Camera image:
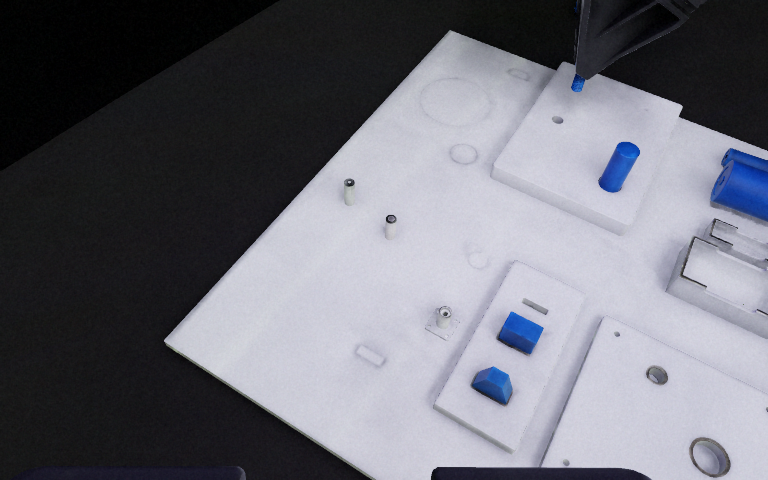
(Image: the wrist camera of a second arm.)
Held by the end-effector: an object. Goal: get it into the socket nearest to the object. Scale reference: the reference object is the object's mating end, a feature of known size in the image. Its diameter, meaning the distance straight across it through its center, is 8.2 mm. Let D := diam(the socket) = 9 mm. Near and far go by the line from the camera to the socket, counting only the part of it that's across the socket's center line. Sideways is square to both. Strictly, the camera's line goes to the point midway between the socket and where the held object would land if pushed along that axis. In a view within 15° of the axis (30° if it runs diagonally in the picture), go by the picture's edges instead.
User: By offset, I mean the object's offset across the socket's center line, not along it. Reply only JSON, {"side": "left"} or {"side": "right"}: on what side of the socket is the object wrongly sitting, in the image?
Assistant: {"side": "right"}
